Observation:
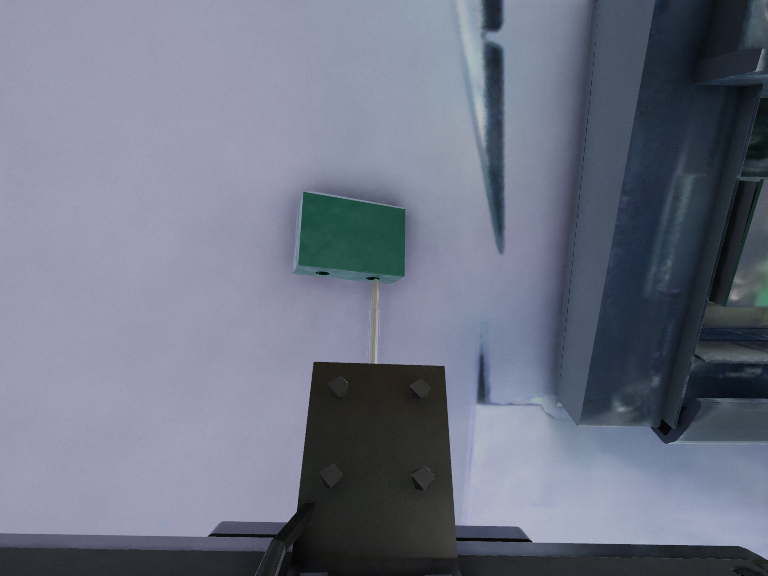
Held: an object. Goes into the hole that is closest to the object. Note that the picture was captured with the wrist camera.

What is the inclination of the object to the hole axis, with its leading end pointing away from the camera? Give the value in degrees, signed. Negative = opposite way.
13
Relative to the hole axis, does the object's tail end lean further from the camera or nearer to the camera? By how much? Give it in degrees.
Nearer, 13 deg
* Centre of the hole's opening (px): (372, 278)
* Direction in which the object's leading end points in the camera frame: [0.02, -0.91, 0.42]
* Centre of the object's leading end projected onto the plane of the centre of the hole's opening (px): (375, 277)
